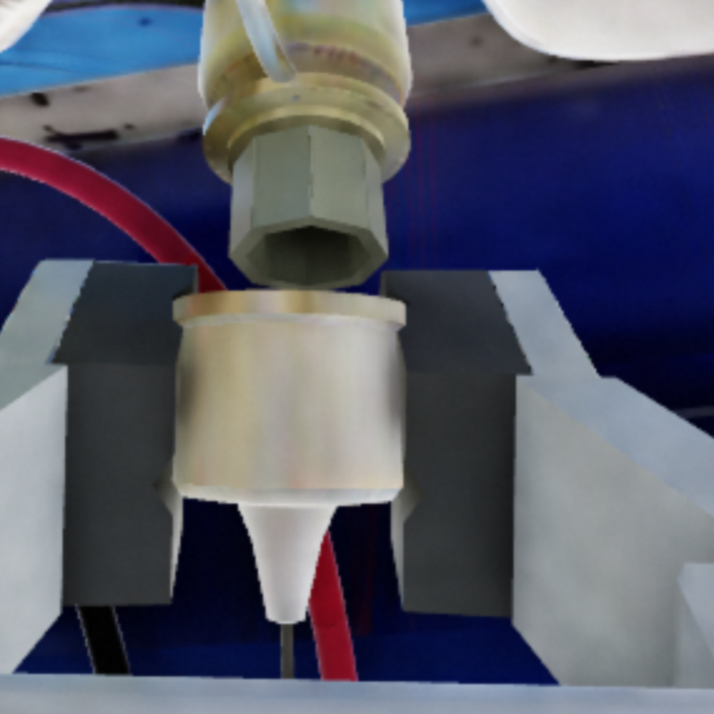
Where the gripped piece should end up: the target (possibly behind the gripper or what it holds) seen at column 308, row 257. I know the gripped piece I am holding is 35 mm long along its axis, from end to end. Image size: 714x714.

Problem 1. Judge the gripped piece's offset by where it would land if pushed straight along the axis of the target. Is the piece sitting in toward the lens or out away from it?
out
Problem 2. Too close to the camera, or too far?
Too far.
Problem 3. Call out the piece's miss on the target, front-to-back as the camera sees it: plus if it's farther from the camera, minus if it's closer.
+2.0 mm
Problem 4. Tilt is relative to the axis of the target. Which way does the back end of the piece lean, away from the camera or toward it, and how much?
Away from the camera, 17 degrees.
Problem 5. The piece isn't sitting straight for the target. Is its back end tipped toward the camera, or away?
Away
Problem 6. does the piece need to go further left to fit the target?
no
